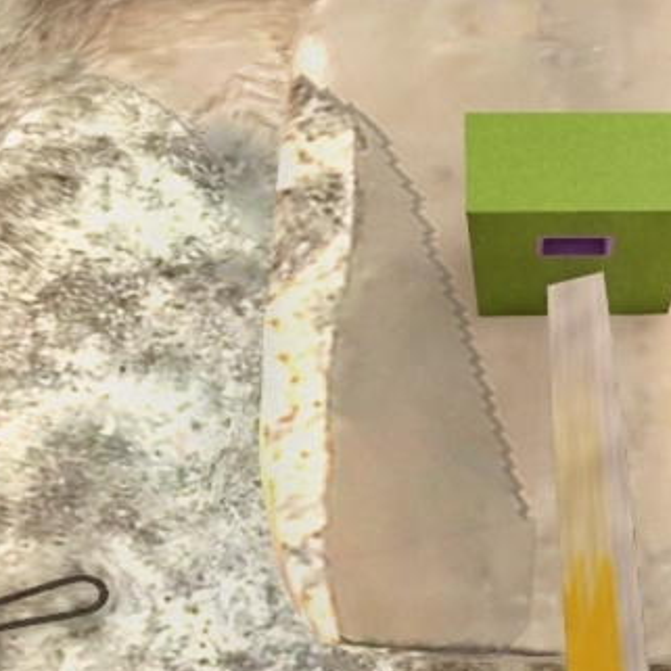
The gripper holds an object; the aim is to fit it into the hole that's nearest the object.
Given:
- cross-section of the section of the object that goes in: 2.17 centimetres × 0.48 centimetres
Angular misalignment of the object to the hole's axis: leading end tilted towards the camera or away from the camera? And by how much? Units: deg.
Away, 10°
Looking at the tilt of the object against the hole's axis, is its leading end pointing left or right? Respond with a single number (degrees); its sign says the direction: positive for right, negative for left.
-1
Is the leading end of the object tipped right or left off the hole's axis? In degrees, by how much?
Left, 1°
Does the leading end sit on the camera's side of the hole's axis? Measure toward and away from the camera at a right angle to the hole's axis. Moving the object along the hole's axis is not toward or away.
Yes
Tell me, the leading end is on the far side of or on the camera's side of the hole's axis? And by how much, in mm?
Camera's side, 8.2 mm
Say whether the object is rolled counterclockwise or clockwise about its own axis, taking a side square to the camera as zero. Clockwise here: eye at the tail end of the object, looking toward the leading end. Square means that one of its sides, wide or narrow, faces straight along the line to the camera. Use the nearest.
Counterclockwise
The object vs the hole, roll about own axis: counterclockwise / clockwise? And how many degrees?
Counterclockwise, 16°
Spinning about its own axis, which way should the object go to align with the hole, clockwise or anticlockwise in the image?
It should go clockwise.
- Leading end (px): (575, 283)
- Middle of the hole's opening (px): (574, 246)
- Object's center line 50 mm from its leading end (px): (584, 392)
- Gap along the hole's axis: 23.1 mm
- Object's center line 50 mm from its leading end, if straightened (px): (583, 407)
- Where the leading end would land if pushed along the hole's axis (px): (572, 230)
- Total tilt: 10°
